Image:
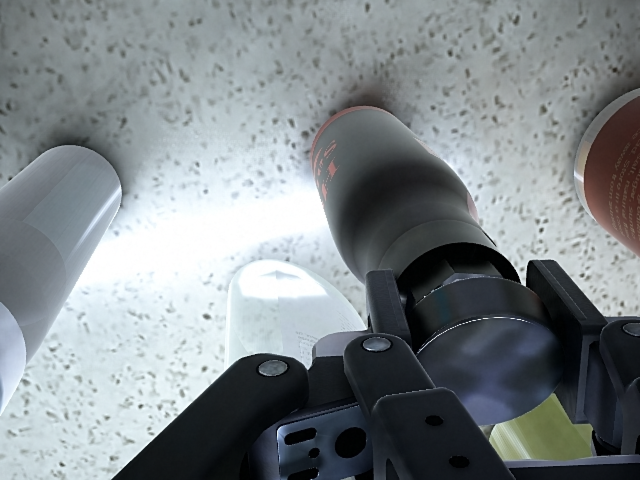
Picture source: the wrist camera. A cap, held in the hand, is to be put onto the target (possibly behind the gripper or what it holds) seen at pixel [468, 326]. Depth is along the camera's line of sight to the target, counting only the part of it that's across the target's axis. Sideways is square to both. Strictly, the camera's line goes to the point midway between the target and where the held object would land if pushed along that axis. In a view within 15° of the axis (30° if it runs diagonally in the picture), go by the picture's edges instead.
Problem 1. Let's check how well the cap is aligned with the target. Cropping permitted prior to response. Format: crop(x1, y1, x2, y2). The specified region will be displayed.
crop(370, 200, 610, 440)
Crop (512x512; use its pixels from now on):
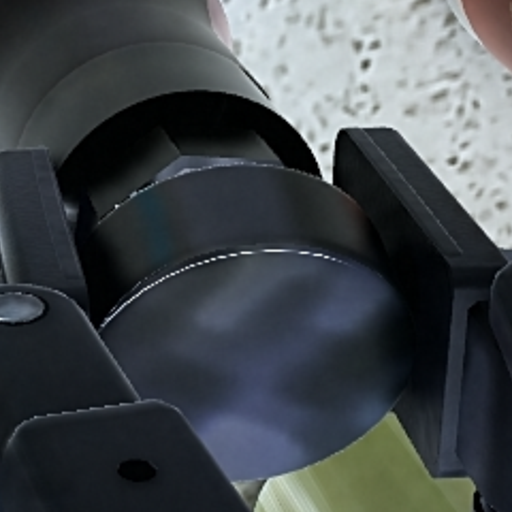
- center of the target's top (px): [210, 269]
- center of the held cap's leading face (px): [221, 285]
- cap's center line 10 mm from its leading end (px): [242, 355]
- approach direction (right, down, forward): [-0.09, -0.35, 0.93]
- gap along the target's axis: 3.9 mm
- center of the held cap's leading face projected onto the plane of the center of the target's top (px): [210, 267]
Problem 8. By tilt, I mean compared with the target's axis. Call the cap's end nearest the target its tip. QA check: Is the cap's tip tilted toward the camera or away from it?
The tip is tilted 10° toward the camera.
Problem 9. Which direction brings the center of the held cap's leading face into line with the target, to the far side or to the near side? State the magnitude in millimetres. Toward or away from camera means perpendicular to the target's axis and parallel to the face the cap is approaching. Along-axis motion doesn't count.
0.2 mm to the far side
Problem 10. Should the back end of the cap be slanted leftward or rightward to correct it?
It should be slanted rightward.
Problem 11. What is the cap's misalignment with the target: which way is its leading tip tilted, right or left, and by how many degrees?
Right, 11 degrees
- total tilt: 15°
